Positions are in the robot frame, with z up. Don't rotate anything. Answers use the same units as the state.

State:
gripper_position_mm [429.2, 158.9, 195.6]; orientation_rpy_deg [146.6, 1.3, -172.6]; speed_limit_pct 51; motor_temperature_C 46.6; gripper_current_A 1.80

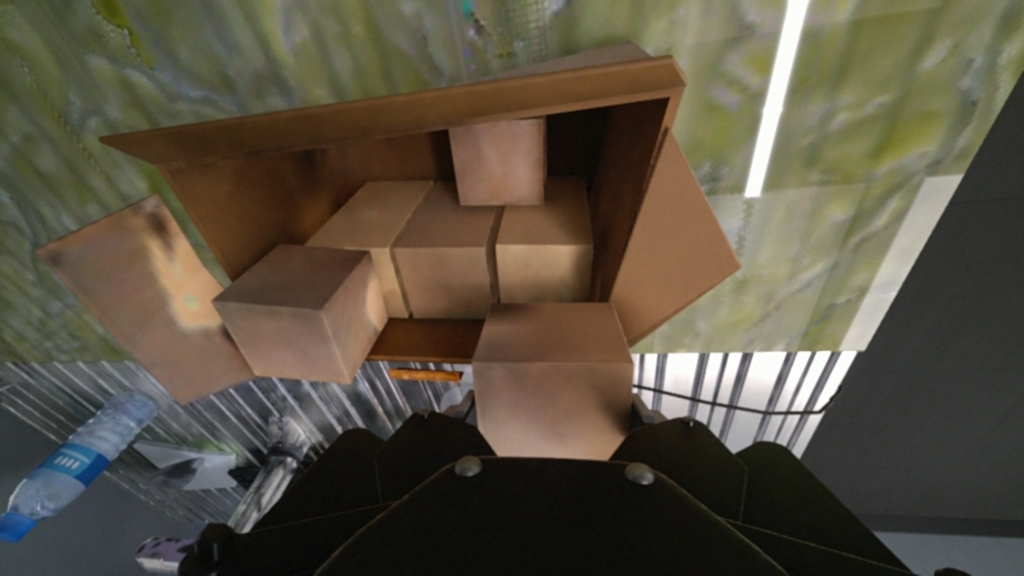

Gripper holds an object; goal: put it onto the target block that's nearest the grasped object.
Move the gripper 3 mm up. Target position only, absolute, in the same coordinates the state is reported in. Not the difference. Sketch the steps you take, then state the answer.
Now at [429.2, 158.9, 195.6]
Move by [0.0, 0.0, 3.0]
x: 429.2 + 0.0 = 429.2
y: 158.9 + 0.0 = 158.9
z: 195.6 + 3.0 = 198.6
=> [429.2, 158.9, 198.6]
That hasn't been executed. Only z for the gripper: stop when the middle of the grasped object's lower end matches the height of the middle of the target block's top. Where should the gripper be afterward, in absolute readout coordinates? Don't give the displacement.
[429.2, 158.9, 148.6]
